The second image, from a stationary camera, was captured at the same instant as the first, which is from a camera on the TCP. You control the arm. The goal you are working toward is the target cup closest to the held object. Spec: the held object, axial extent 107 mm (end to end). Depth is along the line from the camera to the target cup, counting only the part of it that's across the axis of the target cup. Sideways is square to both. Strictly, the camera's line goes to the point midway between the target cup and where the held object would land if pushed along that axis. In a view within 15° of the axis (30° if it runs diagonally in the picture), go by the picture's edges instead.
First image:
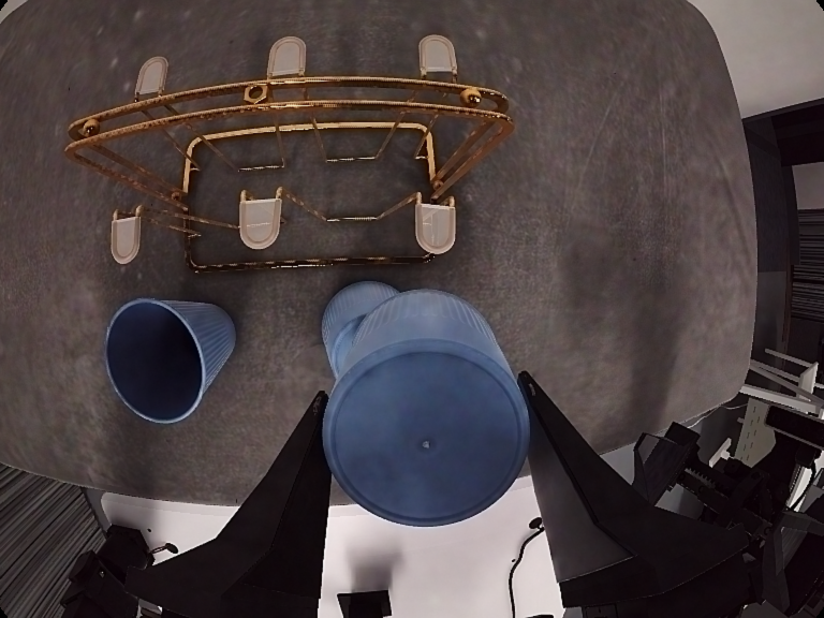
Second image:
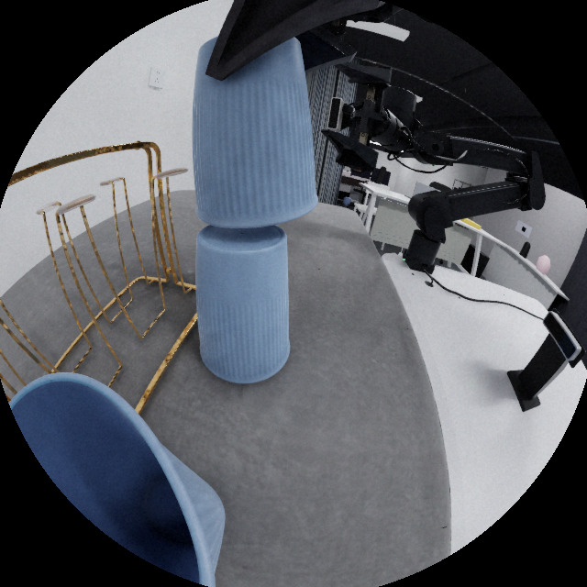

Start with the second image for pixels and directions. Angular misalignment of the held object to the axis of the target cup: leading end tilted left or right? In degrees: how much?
8° right
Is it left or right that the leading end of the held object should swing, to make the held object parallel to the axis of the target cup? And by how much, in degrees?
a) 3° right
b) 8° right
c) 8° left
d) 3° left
c
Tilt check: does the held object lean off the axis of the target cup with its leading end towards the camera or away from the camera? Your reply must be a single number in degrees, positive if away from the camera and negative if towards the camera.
+9
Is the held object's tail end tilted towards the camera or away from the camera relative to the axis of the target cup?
Towards
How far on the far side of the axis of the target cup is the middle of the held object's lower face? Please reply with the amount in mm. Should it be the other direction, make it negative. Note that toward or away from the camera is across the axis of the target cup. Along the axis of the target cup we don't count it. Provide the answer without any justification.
+23.0
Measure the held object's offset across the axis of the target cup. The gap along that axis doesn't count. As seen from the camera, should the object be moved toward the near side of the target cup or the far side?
near
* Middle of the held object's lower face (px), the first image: (424, 365)
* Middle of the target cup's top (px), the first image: (378, 359)
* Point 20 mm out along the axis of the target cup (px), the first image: (380, 369)
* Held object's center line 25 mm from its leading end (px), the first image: (424, 375)
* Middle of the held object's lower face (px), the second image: (256, 199)
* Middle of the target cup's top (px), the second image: (241, 232)
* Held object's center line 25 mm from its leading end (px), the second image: (253, 165)
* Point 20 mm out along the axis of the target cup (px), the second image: (242, 200)
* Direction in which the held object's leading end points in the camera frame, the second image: [-0.01, 0.68, 0.74]
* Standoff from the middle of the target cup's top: 15.9 mm
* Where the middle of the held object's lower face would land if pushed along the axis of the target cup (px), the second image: (255, 220)
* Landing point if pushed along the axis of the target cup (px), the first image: (418, 357)
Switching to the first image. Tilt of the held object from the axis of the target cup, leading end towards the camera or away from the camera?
Away
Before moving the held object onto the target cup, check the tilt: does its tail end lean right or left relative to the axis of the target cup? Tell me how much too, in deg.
8° left
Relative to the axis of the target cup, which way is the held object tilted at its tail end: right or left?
Left
